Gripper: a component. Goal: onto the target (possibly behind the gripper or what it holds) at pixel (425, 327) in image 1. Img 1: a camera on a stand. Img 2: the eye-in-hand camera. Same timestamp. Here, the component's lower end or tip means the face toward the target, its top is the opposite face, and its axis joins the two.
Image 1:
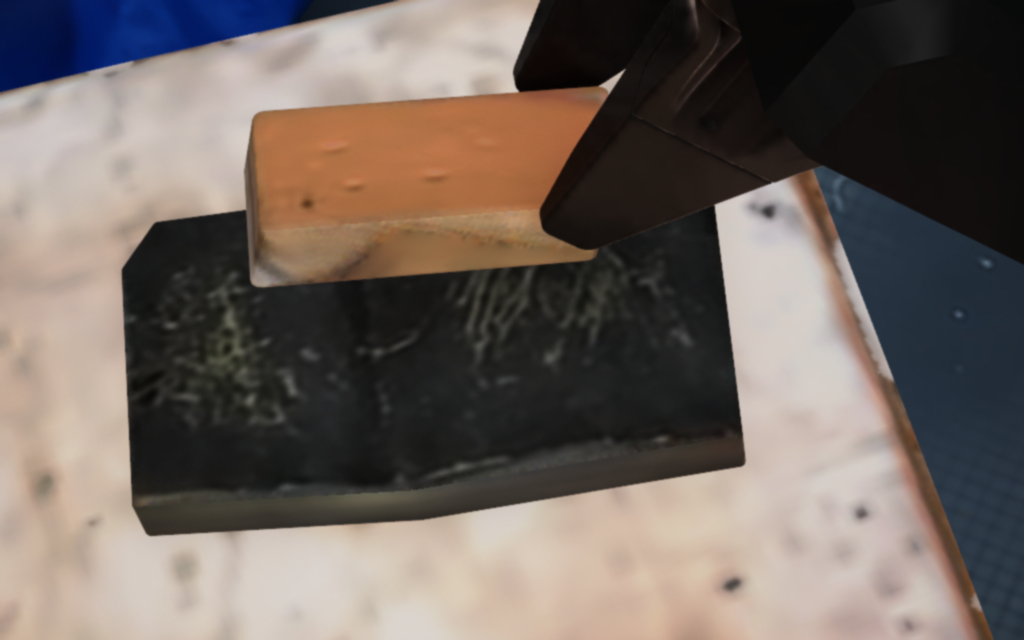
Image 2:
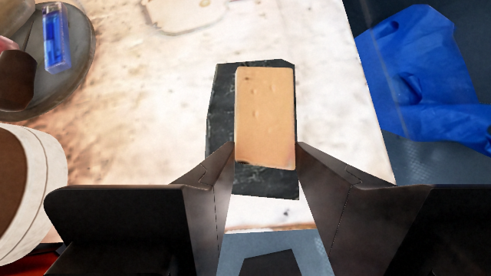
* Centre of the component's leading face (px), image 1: [427, 213]
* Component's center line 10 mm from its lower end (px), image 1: [425, 167]
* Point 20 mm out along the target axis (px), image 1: [410, 253]
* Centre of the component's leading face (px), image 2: [261, 117]
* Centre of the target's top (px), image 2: [250, 122]
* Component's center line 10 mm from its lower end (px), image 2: [263, 112]
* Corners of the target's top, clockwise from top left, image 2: [211, 61], [295, 57], [300, 199], [199, 195]
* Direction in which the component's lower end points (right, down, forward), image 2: [-0.06, 0.16, 0.99]
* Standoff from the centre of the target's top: 19.7 mm
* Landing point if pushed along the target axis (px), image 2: [261, 126]
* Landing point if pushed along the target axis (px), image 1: [441, 286]

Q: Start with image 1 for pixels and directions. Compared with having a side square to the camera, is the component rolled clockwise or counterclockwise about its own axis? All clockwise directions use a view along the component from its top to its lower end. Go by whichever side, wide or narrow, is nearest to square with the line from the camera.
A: Counterclockwise

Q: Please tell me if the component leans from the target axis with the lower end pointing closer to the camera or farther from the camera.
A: Closer

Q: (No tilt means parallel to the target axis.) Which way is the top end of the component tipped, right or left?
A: It's tipped right.

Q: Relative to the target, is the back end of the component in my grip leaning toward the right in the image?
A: Yes

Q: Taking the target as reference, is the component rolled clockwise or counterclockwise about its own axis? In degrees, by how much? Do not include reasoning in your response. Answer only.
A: Counterclockwise, 1°

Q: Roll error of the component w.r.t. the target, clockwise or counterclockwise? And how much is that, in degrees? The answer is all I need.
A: Counterclockwise, 1°

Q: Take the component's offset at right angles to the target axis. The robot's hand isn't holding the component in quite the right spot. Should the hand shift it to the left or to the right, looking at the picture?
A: It should shift it to the left.

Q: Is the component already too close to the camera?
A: No

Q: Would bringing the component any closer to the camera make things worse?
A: No
